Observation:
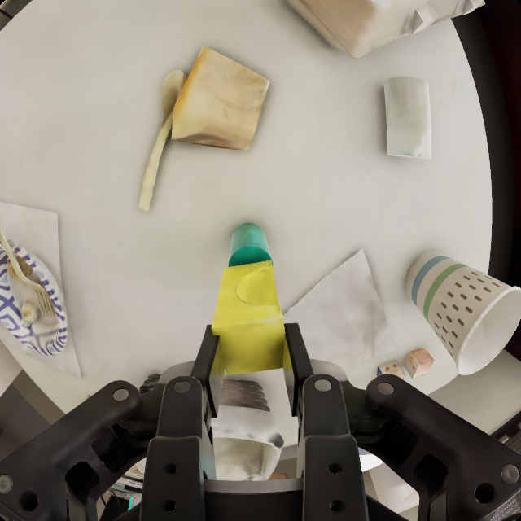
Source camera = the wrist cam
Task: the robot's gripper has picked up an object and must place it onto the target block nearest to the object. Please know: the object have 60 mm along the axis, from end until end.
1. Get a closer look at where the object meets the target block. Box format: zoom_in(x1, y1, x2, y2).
zoom_in(150, 210, 340, 400)
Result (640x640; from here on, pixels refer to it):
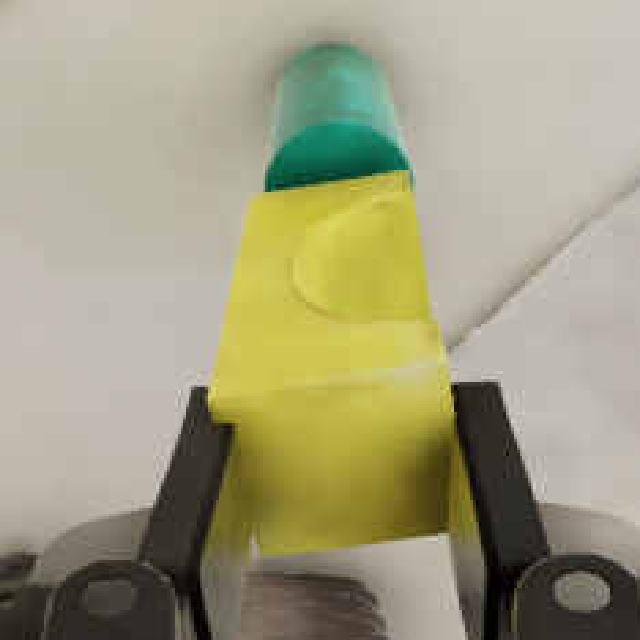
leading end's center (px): (342, 251)
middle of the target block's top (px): (339, 194)
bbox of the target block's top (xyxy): [263, 122, 414, 261]
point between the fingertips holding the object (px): (348, 438)
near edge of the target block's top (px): (335, 122)
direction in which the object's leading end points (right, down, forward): [-0.04, -0.38, 0.92]
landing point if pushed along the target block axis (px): (341, 244)

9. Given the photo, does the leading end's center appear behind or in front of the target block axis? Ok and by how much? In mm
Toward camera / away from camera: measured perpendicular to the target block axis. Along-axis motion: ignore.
behind, 10.4 mm

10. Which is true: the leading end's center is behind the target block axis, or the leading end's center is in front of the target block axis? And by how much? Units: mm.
behind, 10.4 mm

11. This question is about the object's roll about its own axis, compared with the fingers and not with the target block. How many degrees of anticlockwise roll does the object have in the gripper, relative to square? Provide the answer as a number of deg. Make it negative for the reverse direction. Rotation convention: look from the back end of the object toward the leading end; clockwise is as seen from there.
+8

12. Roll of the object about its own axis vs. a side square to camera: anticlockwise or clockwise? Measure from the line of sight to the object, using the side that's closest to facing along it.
anticlockwise

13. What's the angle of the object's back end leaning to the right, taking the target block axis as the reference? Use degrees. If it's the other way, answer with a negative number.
-1

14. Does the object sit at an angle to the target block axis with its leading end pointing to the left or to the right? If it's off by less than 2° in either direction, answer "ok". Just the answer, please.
ok
